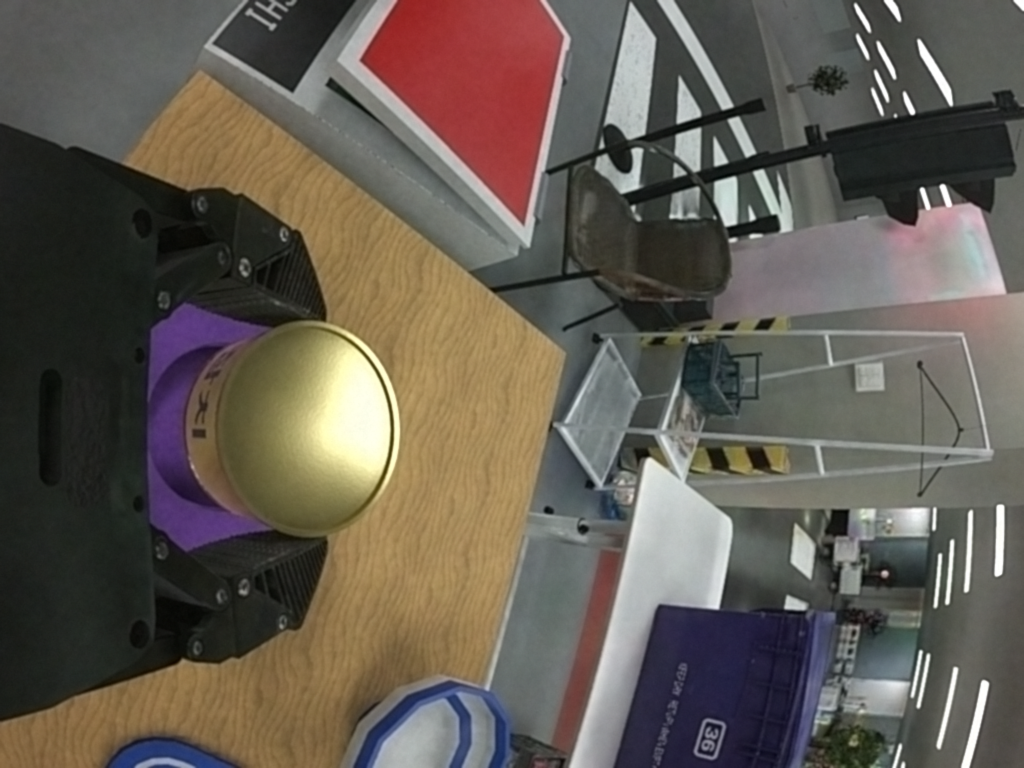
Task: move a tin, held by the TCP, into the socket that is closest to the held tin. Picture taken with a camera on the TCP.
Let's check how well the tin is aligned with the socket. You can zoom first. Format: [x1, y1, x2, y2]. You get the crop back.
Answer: [20, 280, 380, 640]
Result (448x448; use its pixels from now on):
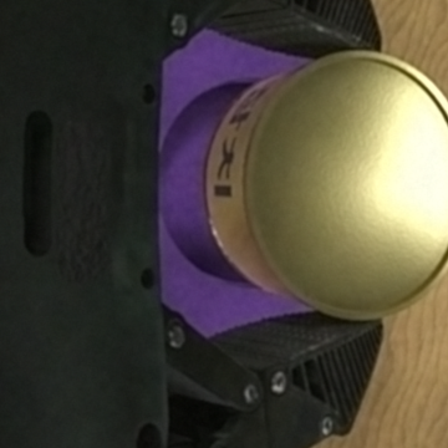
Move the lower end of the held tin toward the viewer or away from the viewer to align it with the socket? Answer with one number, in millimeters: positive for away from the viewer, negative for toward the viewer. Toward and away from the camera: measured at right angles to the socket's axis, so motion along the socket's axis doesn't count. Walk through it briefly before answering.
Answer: Leading end at (308, 185), socket at (256, 183)
Gap along the axis ≈ 34.1 mm
Pushed straight in, it lands at (277, 183)
Its miss has a component of 21.4 px away from the viewer
Scale that way ≈ 2.49 px/mm
Offset = 21.4 / 2.49 = 8.6 mm
=> -8.6
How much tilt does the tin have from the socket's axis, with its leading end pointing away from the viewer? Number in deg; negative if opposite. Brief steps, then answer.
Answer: If it were straight, the tin would be seen about 20° from end-on
It's seen about 26° from end-on
Its rear end leans 26 - 20 = 6° away from the viewer, so its leading end points toward the viewer
=> -6
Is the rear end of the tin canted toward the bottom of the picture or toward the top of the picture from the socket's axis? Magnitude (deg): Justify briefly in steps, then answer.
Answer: Leading end at (308, 185)
30 mm back along its center line: (353, 185)
If it were straight, that would be at (343, 186)
The difference has a component of 1.4 px toward the top of the picture
At about 3.5 px/mm, that's 1.4 / 3.5 = 0.4 mm
Its rear end leans asin(0.4 / 30) = 1° that way, so its leading end points toward the bottom of the picture
=> 1° up
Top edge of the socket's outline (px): (262, 78)
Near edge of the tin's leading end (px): (201, 180)
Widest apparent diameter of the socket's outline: 211 px
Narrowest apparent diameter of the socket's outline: 191 px
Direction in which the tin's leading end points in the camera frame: [-0.81, 0.07, 0.59]
